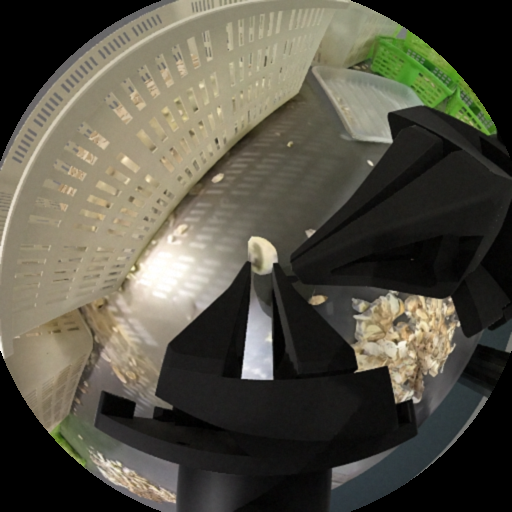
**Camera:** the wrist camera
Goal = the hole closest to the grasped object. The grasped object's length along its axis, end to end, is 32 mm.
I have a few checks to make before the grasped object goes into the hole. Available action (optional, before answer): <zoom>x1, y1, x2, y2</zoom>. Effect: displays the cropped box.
<zoom>220, 200, 330, 310</zoom>
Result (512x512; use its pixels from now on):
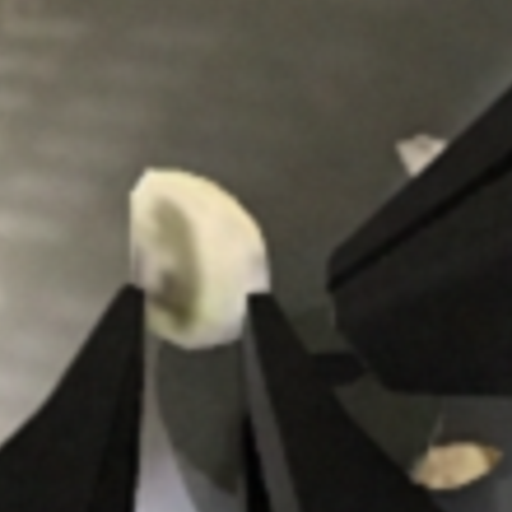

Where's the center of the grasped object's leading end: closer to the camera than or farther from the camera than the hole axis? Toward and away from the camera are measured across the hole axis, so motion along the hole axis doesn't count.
closer

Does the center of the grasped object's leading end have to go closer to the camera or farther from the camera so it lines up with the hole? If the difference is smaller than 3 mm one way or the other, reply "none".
farther

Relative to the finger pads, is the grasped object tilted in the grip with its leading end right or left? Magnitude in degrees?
9.2° right

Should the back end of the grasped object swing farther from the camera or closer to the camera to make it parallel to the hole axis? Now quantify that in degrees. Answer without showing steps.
11.5° closer

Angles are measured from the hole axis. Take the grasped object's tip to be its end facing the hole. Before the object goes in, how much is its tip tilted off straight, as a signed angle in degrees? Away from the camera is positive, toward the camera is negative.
-11.5°

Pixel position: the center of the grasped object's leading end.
(209, 344)

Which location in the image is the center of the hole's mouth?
(302, 370)

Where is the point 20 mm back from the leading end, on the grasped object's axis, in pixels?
(191, 242)

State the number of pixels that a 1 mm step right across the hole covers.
6.0

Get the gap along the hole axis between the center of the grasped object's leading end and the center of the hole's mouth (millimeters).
23

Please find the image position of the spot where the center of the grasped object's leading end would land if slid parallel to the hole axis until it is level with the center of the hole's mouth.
(221, 410)
